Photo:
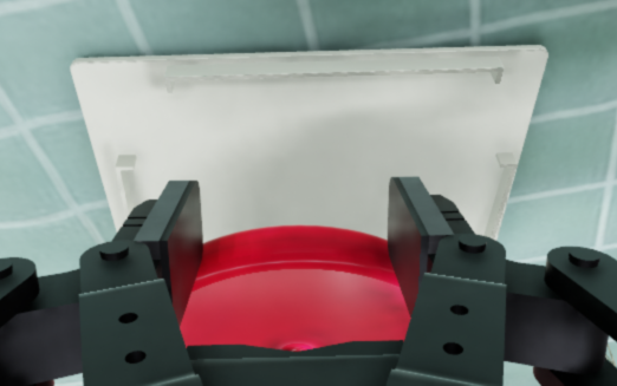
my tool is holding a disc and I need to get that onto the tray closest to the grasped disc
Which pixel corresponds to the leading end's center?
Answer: (296, 319)

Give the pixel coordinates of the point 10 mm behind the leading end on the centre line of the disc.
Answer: (296, 348)

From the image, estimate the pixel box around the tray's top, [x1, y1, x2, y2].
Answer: [57, 47, 557, 275]

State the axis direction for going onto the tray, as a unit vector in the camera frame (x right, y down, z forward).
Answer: [-0.05, -0.67, 0.74]

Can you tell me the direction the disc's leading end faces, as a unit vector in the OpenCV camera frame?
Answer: [-0.03, -0.68, 0.73]

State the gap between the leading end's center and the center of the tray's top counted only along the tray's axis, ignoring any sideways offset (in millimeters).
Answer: 42 mm

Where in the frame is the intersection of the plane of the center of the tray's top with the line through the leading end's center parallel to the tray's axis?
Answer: (293, 219)

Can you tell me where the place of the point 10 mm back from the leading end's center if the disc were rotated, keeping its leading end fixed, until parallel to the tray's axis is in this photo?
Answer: (297, 348)

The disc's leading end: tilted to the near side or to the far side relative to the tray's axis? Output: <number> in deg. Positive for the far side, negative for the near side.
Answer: -1

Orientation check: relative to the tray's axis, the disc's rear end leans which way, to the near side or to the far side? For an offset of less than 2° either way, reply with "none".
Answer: none

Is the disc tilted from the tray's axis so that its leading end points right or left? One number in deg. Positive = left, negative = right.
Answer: -1

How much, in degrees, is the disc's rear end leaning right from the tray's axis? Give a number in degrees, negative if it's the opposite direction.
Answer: -1

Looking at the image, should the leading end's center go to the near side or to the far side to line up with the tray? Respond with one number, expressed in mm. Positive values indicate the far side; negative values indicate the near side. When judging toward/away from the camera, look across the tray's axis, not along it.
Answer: -21

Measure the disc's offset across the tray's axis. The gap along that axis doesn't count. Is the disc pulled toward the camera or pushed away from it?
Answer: pushed
